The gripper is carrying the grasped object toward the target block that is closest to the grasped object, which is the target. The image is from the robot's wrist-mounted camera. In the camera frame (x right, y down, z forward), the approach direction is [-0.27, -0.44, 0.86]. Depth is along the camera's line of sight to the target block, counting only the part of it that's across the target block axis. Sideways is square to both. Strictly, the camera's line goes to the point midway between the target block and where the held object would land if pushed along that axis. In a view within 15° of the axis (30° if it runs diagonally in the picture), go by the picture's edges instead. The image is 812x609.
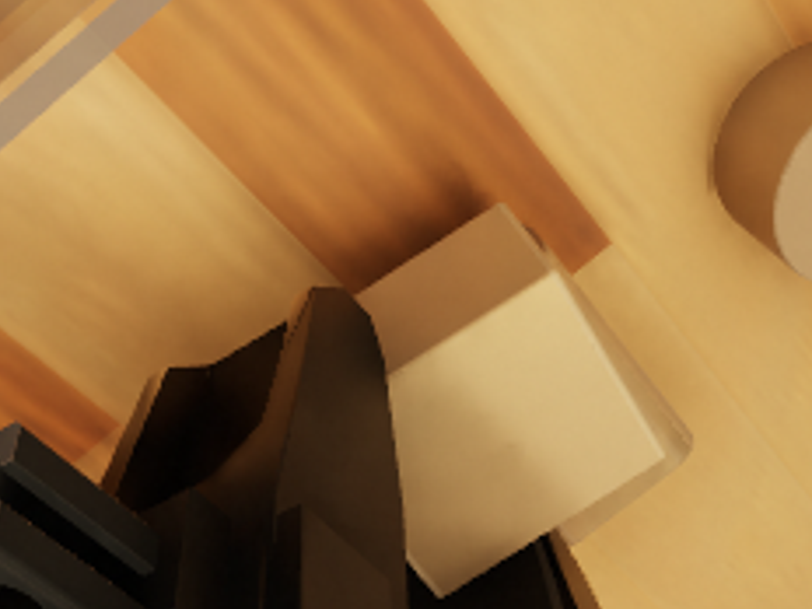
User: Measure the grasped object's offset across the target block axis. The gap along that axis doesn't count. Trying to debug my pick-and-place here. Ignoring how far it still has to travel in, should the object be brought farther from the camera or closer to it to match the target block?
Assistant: Farther

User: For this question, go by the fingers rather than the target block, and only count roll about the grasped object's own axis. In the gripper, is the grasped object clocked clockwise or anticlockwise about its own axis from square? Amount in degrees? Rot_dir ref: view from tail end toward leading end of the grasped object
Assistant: 6 deg clockwise

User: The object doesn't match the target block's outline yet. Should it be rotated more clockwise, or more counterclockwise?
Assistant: It should be rotated more counterclockwise.

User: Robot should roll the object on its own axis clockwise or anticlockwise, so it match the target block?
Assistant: anticlockwise

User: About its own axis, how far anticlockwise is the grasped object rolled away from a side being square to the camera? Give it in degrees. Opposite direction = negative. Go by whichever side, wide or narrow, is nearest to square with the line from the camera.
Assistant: 5

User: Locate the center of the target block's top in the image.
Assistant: [558, 421]

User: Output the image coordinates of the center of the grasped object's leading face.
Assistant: [445, 357]

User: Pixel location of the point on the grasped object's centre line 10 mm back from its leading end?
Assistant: [473, 408]

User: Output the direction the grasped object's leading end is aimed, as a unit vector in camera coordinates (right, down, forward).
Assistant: [-0.25, -0.45, 0.86]

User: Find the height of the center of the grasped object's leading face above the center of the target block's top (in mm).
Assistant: 2.1

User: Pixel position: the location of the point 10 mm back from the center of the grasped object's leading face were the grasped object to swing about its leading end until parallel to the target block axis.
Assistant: [475, 407]

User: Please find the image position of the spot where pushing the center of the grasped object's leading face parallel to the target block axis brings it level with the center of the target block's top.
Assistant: [439, 347]
